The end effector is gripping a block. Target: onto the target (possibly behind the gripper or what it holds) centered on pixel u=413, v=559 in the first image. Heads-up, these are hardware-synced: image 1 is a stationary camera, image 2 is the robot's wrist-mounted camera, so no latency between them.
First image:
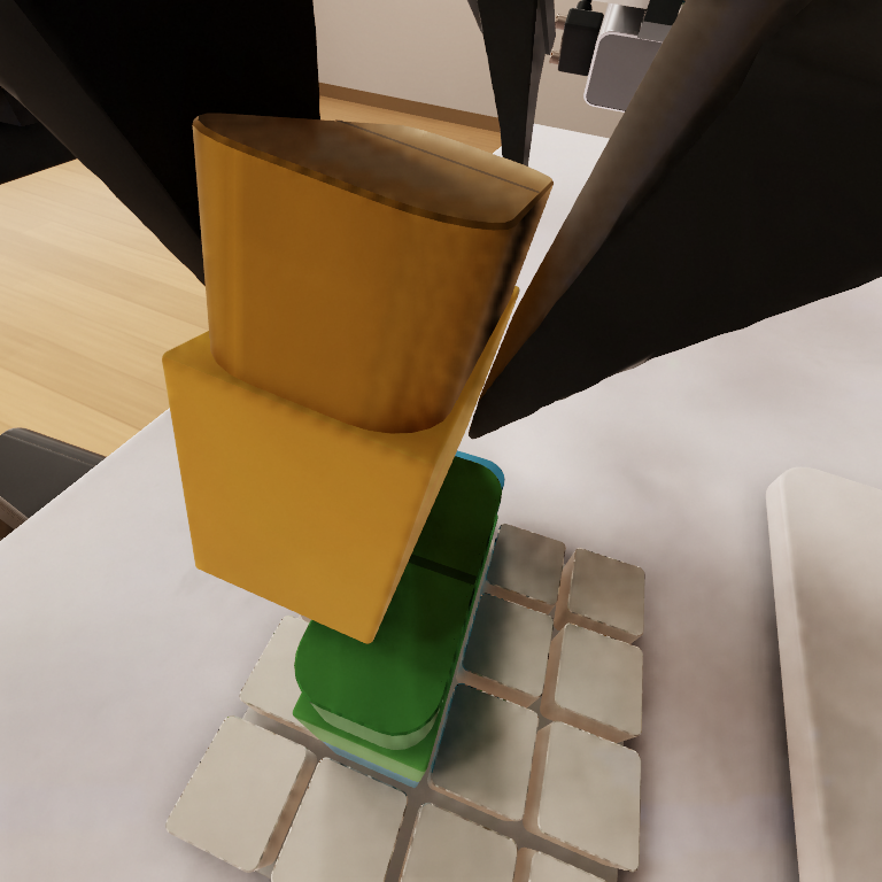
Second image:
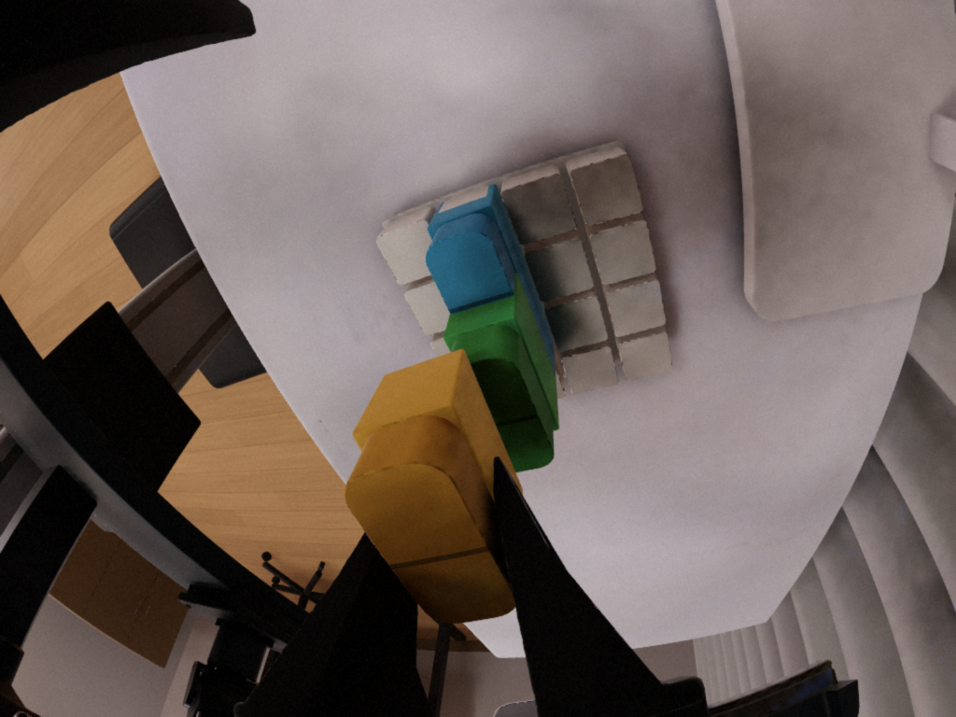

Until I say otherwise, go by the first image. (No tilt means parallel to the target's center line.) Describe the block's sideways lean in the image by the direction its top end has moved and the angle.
Right, 12°

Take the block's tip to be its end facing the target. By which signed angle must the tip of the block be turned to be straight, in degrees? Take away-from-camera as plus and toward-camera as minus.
+8°

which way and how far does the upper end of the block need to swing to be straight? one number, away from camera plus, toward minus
-8°

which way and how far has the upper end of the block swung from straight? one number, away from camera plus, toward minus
+8°

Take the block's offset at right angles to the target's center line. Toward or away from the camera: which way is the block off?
Away from the camera

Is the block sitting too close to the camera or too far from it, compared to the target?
Too far

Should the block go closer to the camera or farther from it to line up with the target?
Closer

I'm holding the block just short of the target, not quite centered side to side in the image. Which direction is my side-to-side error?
Leftward.

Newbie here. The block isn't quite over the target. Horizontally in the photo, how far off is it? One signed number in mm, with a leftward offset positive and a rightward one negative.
+9.1 mm

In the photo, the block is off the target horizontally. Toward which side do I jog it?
The right side
